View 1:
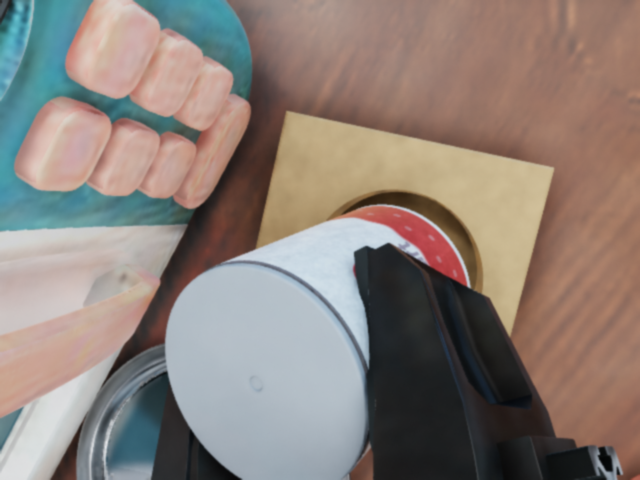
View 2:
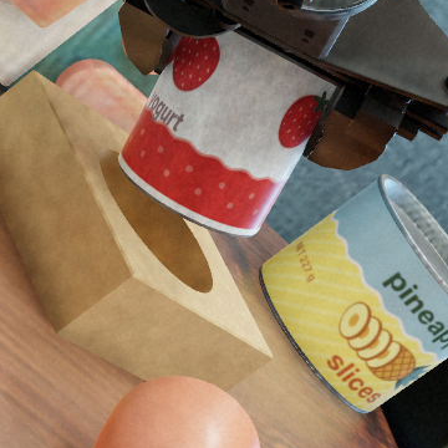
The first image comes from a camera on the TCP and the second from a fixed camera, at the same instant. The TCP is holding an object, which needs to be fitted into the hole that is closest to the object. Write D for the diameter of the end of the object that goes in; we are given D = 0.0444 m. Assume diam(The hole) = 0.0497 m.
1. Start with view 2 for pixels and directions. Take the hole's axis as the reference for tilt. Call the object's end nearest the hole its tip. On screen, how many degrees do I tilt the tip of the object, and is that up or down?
23°, up
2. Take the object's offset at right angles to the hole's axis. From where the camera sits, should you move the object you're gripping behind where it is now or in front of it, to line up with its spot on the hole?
Behind
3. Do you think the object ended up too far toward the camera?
Yes
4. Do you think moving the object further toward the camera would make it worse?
Yes
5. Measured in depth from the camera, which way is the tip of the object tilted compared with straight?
Away from the camera
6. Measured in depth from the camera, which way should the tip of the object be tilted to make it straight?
Toward the camera
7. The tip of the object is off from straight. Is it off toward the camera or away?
away
